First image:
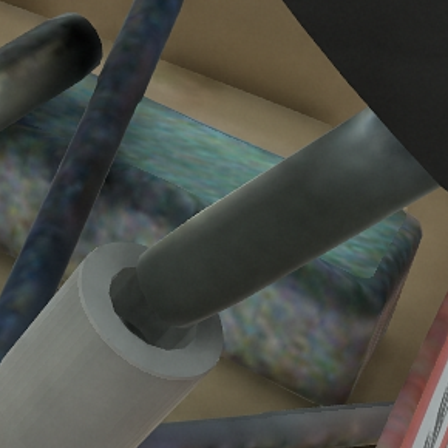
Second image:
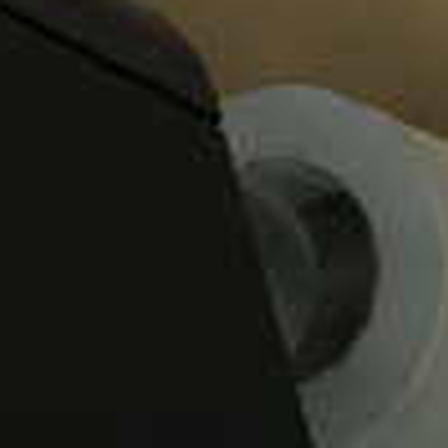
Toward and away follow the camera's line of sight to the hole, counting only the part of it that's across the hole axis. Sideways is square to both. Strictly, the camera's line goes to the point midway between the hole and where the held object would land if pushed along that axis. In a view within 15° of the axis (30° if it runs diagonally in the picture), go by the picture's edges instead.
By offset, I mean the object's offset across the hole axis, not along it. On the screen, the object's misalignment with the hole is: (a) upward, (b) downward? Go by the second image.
(b) downward
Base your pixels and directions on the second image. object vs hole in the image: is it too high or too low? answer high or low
low
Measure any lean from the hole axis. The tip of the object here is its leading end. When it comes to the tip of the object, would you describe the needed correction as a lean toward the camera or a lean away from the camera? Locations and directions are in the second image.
Away
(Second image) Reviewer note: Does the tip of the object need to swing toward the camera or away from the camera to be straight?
The tip needs to swing 15° away from the camera.
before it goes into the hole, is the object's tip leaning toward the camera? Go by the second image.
yes
